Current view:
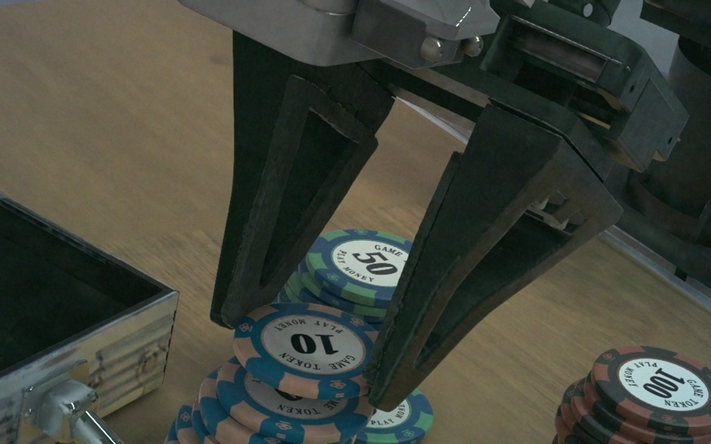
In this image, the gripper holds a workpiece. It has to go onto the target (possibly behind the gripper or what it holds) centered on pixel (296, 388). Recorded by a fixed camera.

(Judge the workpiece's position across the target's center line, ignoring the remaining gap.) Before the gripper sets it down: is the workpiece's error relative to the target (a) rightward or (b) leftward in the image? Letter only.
a
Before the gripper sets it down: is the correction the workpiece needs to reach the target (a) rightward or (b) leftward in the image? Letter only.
b
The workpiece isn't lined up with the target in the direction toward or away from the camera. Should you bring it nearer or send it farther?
Nearer
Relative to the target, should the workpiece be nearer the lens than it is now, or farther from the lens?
Nearer
